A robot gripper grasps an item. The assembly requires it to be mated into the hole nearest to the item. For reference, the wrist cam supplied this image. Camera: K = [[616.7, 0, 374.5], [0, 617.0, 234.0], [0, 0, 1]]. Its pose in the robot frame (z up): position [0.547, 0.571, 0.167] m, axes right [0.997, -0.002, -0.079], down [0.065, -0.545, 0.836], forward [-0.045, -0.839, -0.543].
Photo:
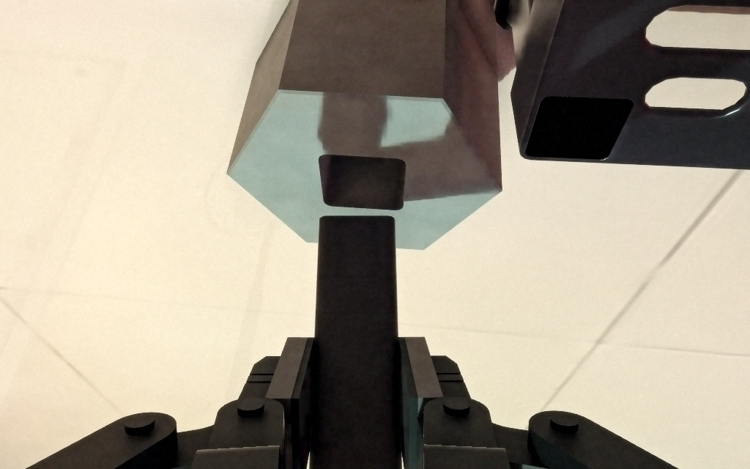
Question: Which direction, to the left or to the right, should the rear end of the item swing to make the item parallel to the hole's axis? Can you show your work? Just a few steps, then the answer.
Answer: Leading end at (357, 233)
50 mm back along its center line: (356, 406)
If it were straight, that would be at (338, 402)
The difference has a component of 18.8 px to the right
At about 4.0 px/mm, that's 18.8 / 4.0 = 4.7 mm
Its rear end leans asin(4.7 / 50) = 5° that way, so its leading end points to the left
So: left

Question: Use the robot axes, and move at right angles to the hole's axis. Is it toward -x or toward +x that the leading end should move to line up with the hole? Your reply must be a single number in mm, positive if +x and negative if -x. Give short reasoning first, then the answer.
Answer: Move to the right ≈ -0.1 mm, along [1.00, -0.09, 0.00]
Move further from the camera ≈ -0.1 mm, along [-0.09, -1.00, 0.00]
x: -0.1 × 1.0 + -0.1 × -0.09 = -0.1 mm
So: -0.1

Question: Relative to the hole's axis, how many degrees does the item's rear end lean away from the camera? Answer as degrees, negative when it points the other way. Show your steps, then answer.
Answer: If it were straight, the item would be seen about 57° from end-on
It's seen about 61° from end-on
Its rear end leans 61 - 57 = 4° further from the camera, so its leading end points nearer to the camera
So: 4

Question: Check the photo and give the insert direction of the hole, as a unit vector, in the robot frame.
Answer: [0.00, 0.00, -1.00]

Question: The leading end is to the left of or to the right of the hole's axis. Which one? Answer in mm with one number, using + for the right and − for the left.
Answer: 0.1

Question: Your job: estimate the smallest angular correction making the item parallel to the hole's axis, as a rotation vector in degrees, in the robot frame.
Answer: [-4, -5, 0]

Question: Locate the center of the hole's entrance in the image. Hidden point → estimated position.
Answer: (362, 183)

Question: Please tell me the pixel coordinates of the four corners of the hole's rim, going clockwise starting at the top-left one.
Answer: (317, 153), (406, 159), (403, 210), (324, 205)

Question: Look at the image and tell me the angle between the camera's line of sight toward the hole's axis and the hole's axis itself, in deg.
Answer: 53°

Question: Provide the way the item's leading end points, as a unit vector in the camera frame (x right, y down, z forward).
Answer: [-0.01, -0.88, 0.48]

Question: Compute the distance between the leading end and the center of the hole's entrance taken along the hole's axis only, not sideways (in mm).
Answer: 18.3 mm

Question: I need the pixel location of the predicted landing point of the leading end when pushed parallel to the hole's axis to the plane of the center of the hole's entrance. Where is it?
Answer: (362, 184)

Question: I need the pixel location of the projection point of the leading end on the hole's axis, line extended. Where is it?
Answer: (357, 233)
